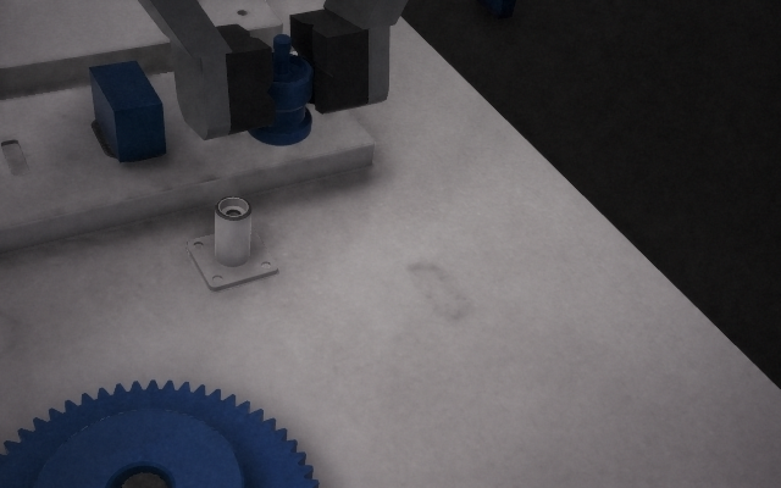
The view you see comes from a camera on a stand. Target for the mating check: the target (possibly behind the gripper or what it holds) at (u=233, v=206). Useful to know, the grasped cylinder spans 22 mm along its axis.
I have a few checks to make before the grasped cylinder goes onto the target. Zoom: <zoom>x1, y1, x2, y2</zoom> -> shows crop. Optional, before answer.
<zoom>60, 0, 350, 290</zoom>
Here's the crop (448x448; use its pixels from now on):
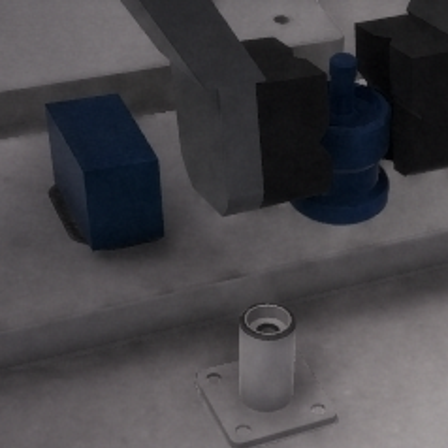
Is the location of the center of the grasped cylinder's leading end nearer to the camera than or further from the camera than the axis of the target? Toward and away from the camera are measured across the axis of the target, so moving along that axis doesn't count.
Further
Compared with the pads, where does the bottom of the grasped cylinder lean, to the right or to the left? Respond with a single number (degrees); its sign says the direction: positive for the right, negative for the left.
0
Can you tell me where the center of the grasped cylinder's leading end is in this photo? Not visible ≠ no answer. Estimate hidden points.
(337, 196)
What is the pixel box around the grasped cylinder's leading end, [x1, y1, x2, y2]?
[286, 167, 387, 227]
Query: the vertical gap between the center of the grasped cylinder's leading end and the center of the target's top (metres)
0.0208
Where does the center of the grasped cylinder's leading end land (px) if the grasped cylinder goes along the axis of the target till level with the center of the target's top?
(331, 308)
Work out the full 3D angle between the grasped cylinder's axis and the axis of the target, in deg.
0
